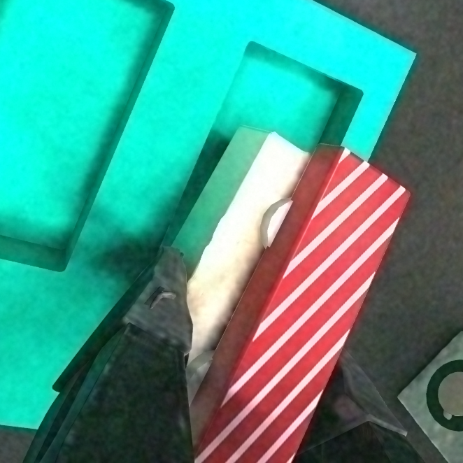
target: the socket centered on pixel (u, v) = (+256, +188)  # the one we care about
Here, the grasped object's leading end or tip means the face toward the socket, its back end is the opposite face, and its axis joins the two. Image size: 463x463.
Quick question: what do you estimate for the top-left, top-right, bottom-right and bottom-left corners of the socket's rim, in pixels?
[249, 38], [364, 91], [262, 319], [140, 291]
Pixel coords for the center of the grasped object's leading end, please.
[224, 276]
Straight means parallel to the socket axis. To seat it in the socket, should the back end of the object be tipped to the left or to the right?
left
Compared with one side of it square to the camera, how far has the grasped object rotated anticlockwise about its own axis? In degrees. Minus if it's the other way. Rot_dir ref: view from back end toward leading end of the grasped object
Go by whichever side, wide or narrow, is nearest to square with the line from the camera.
9
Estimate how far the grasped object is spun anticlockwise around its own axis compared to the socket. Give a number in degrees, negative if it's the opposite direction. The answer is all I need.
-11
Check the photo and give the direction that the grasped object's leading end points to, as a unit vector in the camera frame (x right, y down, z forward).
[-0.43, 0.00, 0.90]
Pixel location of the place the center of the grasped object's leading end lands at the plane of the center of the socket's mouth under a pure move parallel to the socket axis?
[214, 256]
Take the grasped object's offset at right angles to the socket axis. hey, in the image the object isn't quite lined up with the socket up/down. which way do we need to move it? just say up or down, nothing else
up
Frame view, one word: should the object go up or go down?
up
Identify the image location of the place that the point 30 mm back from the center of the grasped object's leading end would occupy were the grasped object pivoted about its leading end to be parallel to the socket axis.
[263, 350]
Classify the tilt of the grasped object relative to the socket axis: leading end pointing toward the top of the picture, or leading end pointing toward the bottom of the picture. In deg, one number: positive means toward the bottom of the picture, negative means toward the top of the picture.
11
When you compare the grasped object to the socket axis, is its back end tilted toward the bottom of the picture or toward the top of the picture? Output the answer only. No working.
up
